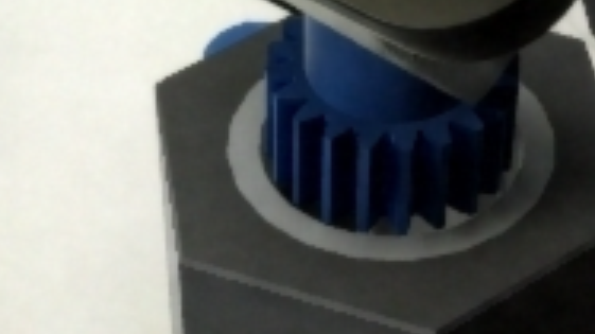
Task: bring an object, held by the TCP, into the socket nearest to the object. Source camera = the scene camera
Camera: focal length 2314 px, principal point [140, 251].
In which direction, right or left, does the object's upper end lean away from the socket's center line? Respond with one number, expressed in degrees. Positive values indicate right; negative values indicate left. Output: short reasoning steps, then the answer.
Lower end at [388, 147]
10 mm back along its center line: [392, 66]
If it were straight, that would be at [390, 65]
The difference has a component of 1.5 px right
At about 11.34 px/mm, that's 1.5 / 11.34 = 0.1 mm
Its upper end leans asin(0.1 / 10) = 1° that way, so its lower end points left
=> 1

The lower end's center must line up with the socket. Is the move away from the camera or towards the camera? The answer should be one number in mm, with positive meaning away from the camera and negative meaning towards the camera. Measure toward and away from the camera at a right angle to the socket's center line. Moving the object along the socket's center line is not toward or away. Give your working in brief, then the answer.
Lower end at [388, 147], socket at [390, 143]
Gap along the axis ≈ 1.6 mm
Pushed straight in, it lands at [388, 160]
Its miss has a component of 17.4 px towards the camera
Scale that way ≈ 7.41 px/mm
Offset = 17.4 / 7.41 = 2.3 mm
=> 2.3

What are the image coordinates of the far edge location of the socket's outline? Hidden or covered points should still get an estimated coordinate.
[392, 56]

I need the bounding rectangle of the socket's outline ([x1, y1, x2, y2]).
[259, 57, 522, 236]

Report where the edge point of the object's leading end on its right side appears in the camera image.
[512, 151]

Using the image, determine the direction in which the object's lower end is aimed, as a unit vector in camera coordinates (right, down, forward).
[0.04, 0.69, 0.72]

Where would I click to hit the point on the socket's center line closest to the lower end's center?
[390, 130]

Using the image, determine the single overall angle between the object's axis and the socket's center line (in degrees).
1
